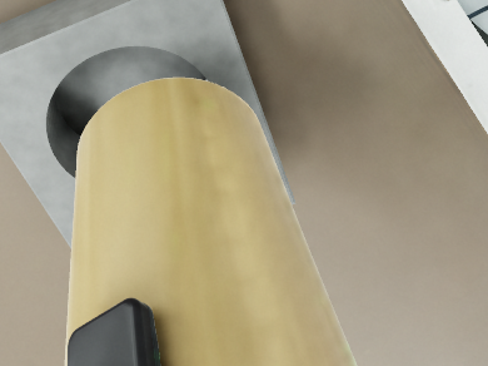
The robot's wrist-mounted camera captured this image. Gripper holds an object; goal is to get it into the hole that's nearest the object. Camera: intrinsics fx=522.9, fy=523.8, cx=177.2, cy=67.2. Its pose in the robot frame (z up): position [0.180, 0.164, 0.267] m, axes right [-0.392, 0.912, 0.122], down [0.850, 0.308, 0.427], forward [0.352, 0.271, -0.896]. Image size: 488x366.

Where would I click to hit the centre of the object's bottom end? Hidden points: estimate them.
[171, 151]
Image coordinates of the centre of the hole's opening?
[134, 126]
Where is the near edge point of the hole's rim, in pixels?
[122, 47]
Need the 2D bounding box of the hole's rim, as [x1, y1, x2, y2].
[46, 46, 219, 194]
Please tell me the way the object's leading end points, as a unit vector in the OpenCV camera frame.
[-0.12, -0.53, 0.84]
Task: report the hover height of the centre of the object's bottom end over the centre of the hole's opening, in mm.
27.7
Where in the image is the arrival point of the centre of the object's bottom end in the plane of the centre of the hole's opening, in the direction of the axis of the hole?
[165, 119]
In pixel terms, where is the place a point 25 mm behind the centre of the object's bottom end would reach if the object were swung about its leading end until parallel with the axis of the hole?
[178, 188]
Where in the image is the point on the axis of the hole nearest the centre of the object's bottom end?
[137, 159]
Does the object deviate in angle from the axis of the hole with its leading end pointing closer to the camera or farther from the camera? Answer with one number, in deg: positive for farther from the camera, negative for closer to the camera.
-7
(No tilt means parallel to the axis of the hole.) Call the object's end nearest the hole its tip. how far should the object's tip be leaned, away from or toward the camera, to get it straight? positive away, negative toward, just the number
+7°
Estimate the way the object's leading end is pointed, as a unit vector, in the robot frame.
[-0.11, -0.05, -0.99]
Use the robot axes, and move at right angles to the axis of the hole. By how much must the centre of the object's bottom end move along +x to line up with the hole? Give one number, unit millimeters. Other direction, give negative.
8.4
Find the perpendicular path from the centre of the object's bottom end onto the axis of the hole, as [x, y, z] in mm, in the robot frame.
[8.4, -12.6, 0.0]
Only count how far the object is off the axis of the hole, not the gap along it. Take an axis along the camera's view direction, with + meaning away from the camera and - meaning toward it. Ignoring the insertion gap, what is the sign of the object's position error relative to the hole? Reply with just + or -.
-
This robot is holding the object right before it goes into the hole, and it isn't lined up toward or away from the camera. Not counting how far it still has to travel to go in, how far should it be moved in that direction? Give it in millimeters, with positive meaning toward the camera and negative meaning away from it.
-1.3 mm
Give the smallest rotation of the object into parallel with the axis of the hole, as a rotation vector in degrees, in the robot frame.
[3, -6, 0]
